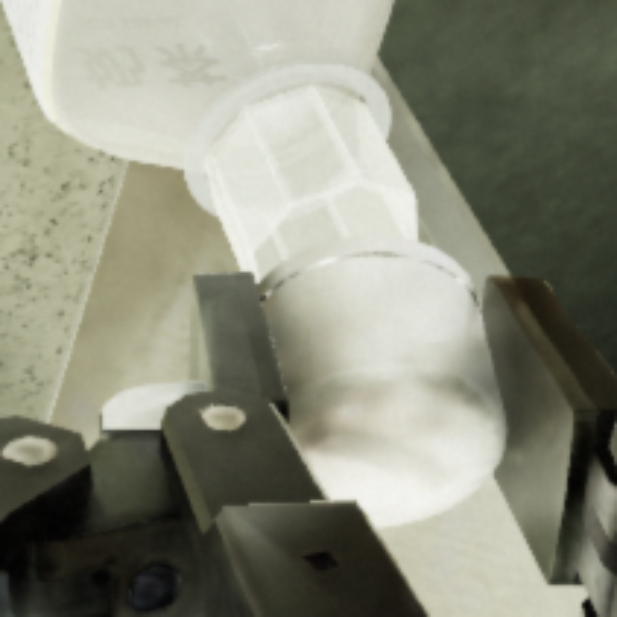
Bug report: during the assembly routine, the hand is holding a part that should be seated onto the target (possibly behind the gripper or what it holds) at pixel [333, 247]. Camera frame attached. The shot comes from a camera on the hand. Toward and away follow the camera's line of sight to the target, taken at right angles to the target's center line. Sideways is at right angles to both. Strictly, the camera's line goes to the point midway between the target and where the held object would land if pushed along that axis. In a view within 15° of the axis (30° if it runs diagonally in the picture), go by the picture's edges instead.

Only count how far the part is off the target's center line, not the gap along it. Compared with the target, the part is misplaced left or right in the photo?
Left

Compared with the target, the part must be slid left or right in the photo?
Right

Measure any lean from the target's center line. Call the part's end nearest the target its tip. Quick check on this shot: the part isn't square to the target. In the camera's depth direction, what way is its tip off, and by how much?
Away from the camera, 9°

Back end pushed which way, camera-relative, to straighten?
Away from the camera.

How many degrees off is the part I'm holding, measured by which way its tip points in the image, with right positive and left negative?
13°

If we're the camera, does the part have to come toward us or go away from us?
away from us

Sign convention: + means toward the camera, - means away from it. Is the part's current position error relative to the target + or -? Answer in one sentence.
The error is +.
